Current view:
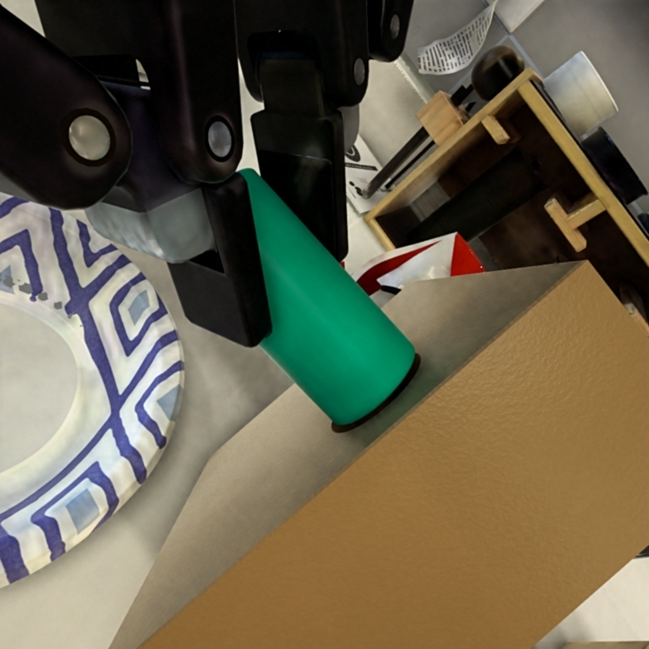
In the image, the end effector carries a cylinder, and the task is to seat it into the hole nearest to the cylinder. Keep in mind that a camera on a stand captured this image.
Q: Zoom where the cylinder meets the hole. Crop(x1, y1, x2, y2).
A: crop(230, 240, 500, 510)
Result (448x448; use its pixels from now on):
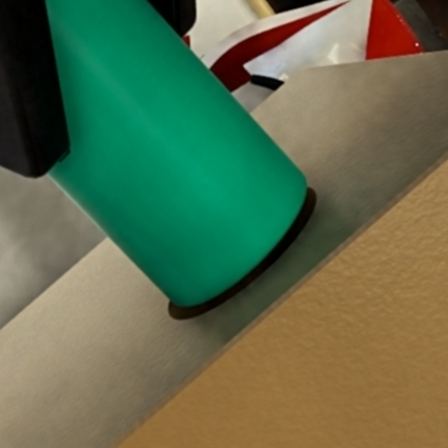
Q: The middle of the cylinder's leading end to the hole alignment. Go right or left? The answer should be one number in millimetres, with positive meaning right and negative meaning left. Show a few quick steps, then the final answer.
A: Leading end at [237, 237], hole at [240, 250]
Gap along the axis ≈ 2.4 mm
Pushed straight in, it lands at [247, 248]
Its miss has a component of 6.7 px right
Scale that way ≈ 6.08 px/mm
Offset = 6.7 / 6.08 = 1.1 mm
Answer: -1.1
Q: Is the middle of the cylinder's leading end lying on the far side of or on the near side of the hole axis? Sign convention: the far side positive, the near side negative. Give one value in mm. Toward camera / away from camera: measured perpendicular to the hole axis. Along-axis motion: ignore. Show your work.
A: Leading end at [237, 237], hole at [240, 250]
Gap along the axis ≈ 2.4 mm
Pushed straight in, it lands at [247, 248]
Its miss has a component of 3.5 px to the near side
Scale that way ≈ 1.8 px/mm
Offset = 3.5 / 1.8 = 1.9 mm
Answer: -1.9
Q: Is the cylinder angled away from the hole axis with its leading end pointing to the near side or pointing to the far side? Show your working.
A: If it were straight, the cylinder would be seen about 74° from end-on
It's seen about 71° from end-on
Its tail end leans 74 - 71 = 3° to the near side, so its leading end points to the far side
Answer: Far side
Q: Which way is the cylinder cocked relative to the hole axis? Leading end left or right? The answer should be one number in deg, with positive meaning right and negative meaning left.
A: 3
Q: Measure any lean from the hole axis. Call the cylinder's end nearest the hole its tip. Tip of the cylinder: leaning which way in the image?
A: Right
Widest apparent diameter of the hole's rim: 191 px
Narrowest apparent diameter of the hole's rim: 57 px
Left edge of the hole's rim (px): [167, 313]
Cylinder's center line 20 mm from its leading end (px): [153, 150]
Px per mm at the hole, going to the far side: 1.8
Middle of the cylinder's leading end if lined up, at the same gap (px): [230, 239]
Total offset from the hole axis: 2.2 mm
